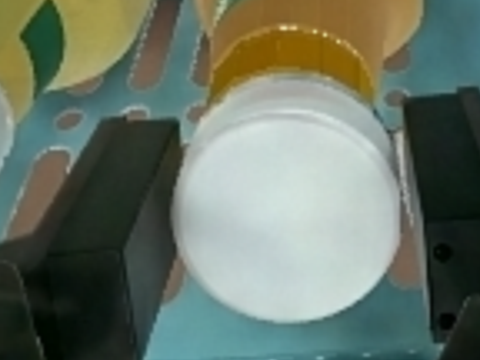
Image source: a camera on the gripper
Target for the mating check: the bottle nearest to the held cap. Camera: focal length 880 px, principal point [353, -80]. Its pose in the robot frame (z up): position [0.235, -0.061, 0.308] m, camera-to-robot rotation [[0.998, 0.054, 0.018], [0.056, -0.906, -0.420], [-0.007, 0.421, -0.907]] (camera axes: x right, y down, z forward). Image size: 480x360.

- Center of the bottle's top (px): [287, 138]
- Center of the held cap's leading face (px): [292, 173]
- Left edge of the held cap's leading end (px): [185, 162]
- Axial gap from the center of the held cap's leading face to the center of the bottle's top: 7 mm
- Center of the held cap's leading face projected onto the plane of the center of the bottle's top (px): [295, 146]
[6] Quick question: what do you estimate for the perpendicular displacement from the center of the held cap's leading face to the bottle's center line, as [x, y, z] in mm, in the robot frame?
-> [-1.5, 1.8, 0.0]
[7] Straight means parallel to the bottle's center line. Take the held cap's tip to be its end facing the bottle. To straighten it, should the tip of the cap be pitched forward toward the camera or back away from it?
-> The tip should be pitched forward toward the camera.
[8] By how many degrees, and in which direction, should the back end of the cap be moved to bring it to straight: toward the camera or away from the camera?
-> 15°, away from the camera
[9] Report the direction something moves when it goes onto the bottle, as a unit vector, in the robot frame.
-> [0.00, 0.00, -1.00]
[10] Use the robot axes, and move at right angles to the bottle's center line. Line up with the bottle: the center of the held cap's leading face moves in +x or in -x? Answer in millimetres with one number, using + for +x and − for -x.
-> -1
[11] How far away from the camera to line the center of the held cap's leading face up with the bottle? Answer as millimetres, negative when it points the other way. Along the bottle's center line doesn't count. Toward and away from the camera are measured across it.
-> -2
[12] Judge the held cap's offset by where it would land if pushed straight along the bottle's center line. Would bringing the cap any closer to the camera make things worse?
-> No
